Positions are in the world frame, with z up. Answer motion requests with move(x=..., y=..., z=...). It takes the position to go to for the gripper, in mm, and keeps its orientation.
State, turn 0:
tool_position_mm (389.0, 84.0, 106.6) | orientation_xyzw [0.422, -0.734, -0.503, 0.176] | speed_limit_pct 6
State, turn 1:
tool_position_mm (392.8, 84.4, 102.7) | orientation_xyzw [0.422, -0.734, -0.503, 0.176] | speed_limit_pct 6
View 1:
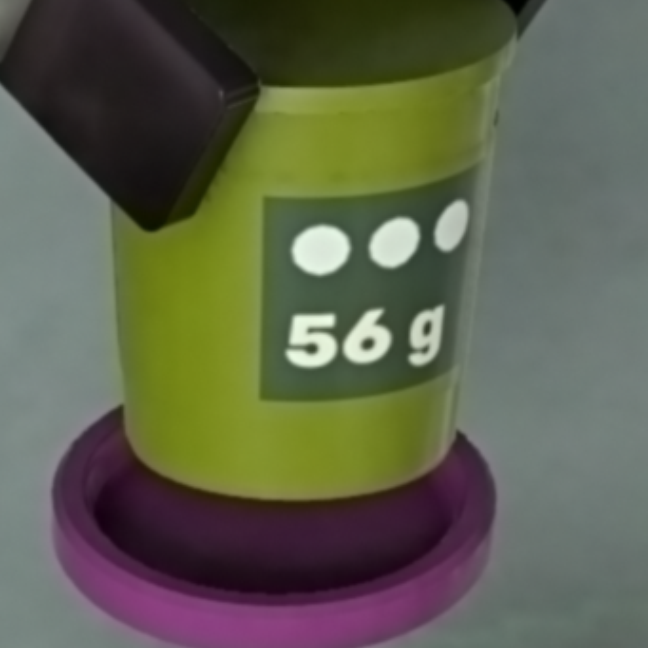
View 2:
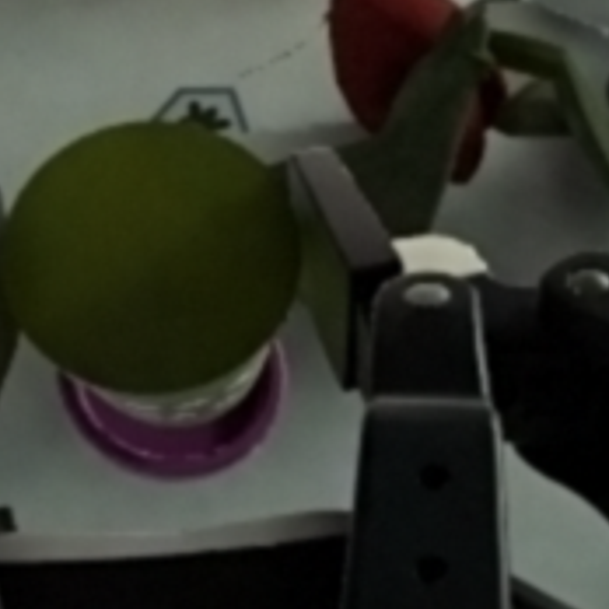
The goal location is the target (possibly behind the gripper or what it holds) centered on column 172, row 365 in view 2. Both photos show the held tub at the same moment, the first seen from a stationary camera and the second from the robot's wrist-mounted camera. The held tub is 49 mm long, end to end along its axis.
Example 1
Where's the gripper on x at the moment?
392.8

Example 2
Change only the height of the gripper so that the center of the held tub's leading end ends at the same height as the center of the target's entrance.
move(x=392.8, y=84.4, z=95.8)

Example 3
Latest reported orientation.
[0.422, -0.734, -0.503, 0.176]
